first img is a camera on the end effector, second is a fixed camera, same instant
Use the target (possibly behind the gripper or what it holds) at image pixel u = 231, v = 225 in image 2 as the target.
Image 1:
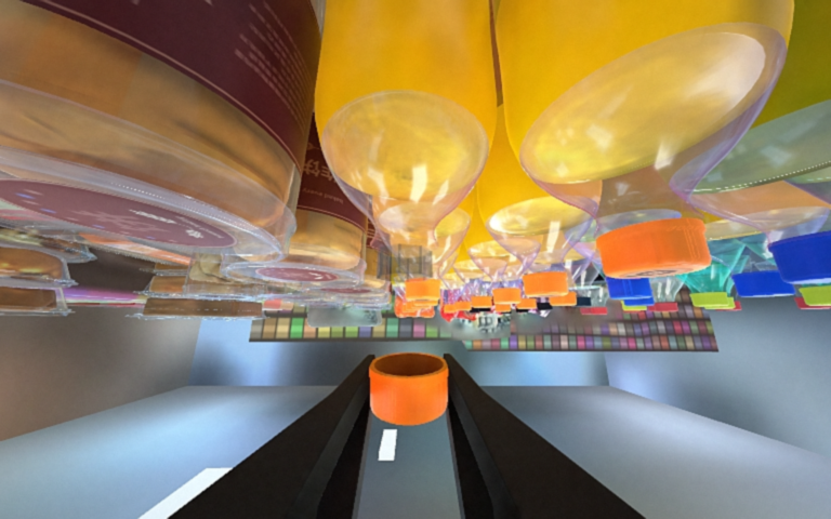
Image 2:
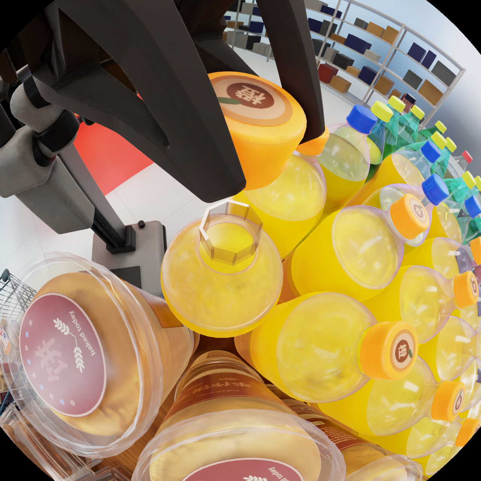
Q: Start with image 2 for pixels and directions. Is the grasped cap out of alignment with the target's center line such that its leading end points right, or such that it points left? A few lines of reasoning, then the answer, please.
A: Leading end at [233, 143]
10 mm back along its center line: [242, 116]
If it were straight, that would be at [238, 114]
The difference has a component of 4.8 px right
At about 4.08 px/mm, that's 4.8 / 4.08 = 1.2 mm
Its tail end leans asin(1.2 / 10) = 7° that way, so its leading end points left
=> left
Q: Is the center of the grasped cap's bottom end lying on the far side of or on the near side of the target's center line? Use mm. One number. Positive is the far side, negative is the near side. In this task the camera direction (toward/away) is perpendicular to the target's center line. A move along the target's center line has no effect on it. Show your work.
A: Image 2: leading end at [233, 143], target at [231, 225]
Image 1: leading end at [408, 363], target at [404, 277]
Let g be the gap along the axis, d the offset away from image 2's camera, and s the offset to the right in image 2
s ≈ -3.9 mm
In image 2 it looks 22.7 mm out along the axis: 0.48 g + 0.88 d + 0.04 s = 22.7
In image 1 it looks 34.1 mm out along the axis: 0.99 g - 0.11 d + 0.13 s = 34.1
Solving: g = 35.7 mm, d = 6.5 mm
=> 6.5
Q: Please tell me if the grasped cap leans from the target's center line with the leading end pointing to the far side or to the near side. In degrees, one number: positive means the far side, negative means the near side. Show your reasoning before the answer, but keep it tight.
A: If it were straight, the grasped cap would be seen about 51° from end-on
It's seen about 46° from end-on
Its tail end leans 51 - 46 = 5° to the near side, so its leading end points to the far side
=> 5
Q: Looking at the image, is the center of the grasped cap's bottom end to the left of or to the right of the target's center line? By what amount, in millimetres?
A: 3.9 mm left
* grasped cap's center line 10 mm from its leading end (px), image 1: [408, 389]
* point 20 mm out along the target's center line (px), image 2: [237, 196]
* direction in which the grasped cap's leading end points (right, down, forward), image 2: [-0.24, 0.31, 0.92]
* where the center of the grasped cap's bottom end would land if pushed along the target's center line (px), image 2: [224, 210]
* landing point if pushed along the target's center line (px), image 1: [410, 275]
